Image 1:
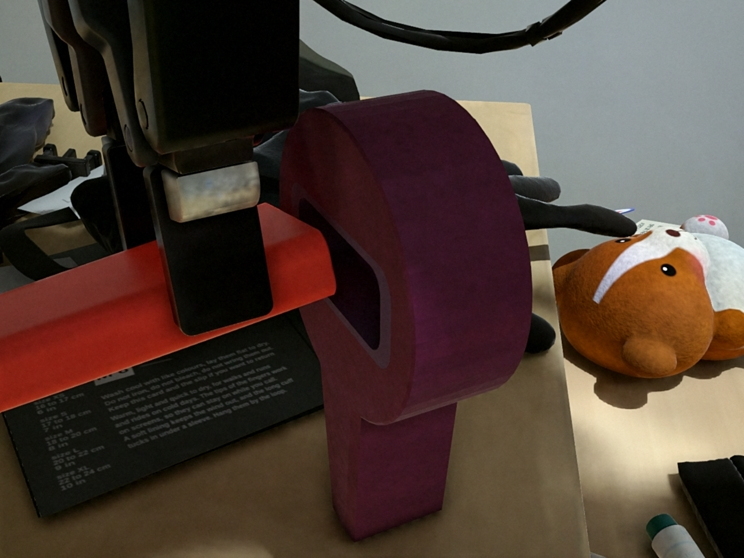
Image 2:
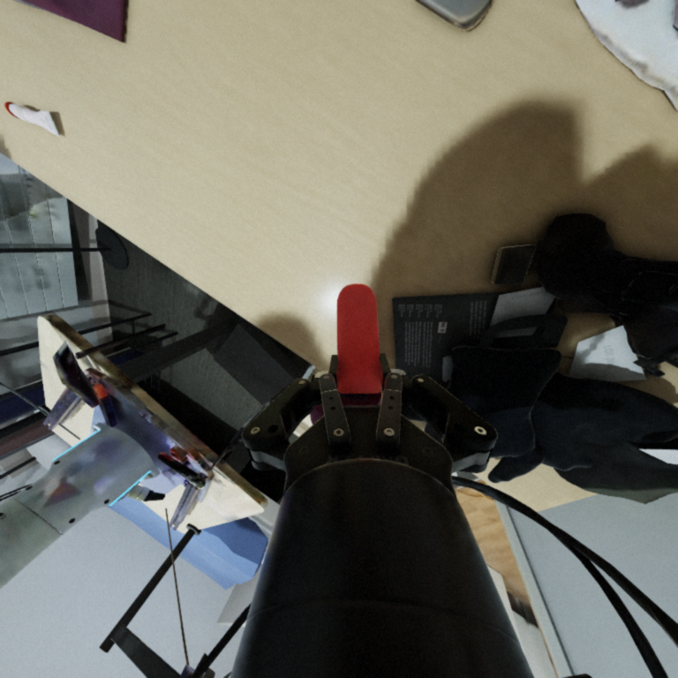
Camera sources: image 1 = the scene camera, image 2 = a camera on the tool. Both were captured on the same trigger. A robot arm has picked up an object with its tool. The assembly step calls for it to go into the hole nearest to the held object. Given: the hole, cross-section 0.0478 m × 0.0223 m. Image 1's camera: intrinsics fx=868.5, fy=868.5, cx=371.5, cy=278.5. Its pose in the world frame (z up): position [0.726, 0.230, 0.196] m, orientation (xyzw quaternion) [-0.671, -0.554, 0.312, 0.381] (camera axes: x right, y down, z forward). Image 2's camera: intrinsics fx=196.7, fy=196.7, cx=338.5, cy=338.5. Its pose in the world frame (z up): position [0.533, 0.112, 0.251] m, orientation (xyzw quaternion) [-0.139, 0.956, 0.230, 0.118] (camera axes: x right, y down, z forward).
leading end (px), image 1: (298, 245)
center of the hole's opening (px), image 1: (336, 269)
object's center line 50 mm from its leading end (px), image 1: (108, 310)
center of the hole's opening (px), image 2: (344, 389)
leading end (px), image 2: (359, 388)
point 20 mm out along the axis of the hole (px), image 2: (343, 373)
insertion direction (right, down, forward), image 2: [0.04, 0.91, 0.41]
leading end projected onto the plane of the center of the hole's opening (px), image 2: (359, 391)
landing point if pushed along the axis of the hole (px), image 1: (310, 243)

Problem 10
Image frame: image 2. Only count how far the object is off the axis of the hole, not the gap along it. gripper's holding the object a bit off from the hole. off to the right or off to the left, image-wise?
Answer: to the right

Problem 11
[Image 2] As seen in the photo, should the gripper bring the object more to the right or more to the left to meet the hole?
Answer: It should bring it more to the left.

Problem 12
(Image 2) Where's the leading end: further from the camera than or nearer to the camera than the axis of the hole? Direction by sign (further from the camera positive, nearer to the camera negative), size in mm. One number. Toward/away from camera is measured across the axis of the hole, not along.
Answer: -3.4

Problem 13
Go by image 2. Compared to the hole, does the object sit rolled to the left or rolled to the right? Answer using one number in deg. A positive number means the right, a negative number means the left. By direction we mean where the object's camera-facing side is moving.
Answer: 13

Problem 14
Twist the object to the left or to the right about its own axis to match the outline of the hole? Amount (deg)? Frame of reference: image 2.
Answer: left, 13°

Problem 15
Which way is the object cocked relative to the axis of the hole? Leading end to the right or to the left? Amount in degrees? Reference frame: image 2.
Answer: right, 1°

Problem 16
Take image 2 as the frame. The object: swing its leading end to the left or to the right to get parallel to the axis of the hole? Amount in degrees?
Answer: left, 1°

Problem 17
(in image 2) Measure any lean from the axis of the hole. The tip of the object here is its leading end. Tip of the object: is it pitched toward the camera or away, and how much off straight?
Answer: Toward, 6°

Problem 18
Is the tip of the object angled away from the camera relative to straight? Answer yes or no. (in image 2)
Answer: no
